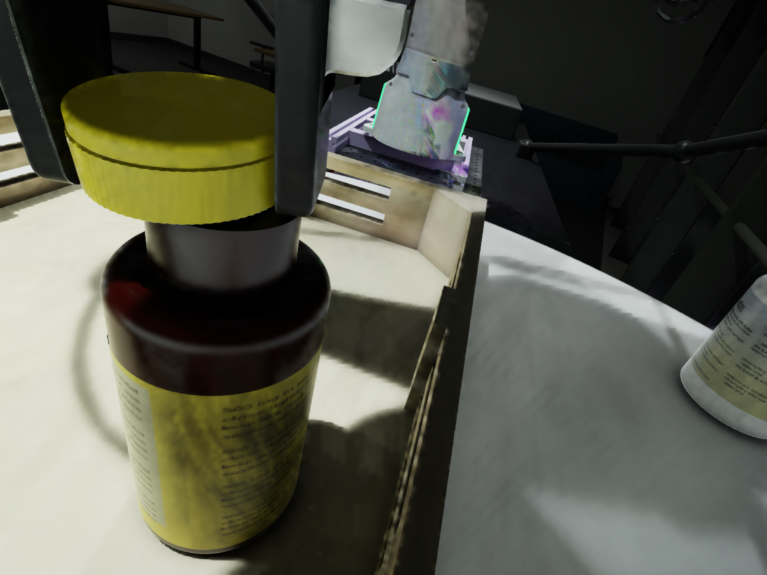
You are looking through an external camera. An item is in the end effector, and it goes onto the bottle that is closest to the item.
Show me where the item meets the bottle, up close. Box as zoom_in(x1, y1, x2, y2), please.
zoom_in(0, 0, 460, 460)
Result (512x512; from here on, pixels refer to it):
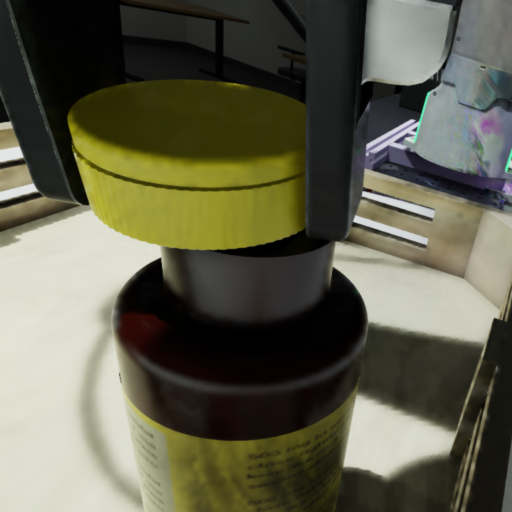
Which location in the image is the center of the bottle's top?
(252, 217)
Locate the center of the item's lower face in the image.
(217, 192)
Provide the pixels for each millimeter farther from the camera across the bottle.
2.2
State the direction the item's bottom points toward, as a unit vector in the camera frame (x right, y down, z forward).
[-0.15, 0.76, 0.63]
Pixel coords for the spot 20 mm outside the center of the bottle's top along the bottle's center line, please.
(254, 106)
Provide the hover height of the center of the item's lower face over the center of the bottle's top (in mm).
3.3 mm
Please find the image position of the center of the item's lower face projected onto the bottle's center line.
(253, 200)
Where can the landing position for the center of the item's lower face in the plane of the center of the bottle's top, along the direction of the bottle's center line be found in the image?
(218, 209)
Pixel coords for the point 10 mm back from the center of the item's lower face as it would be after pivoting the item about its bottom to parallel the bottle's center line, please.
(216, 138)
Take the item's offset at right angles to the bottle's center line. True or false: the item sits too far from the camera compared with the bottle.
True
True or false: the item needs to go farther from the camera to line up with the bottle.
False
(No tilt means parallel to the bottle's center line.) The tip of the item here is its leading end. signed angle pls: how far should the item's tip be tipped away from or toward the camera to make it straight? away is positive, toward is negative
-4.6°
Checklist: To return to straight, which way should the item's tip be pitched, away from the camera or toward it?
The tip should be pitched 4.6° toward the camera.
